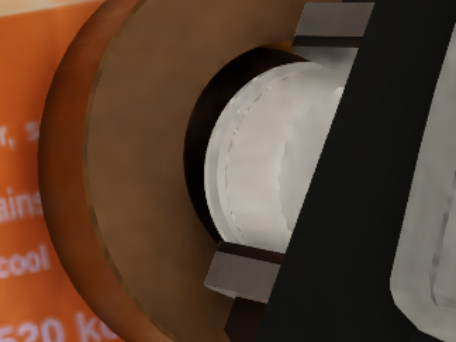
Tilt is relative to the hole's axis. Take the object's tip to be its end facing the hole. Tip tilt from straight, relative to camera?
2° toward the camera.
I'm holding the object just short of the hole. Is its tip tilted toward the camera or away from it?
Toward the camera.
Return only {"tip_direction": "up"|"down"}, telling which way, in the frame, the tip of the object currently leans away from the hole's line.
{"tip_direction": "up"}
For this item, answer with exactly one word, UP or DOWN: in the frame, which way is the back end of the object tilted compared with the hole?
DOWN
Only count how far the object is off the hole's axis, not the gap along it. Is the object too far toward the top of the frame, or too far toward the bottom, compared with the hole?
Too far toward the bottom
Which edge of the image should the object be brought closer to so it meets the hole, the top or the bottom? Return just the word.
top
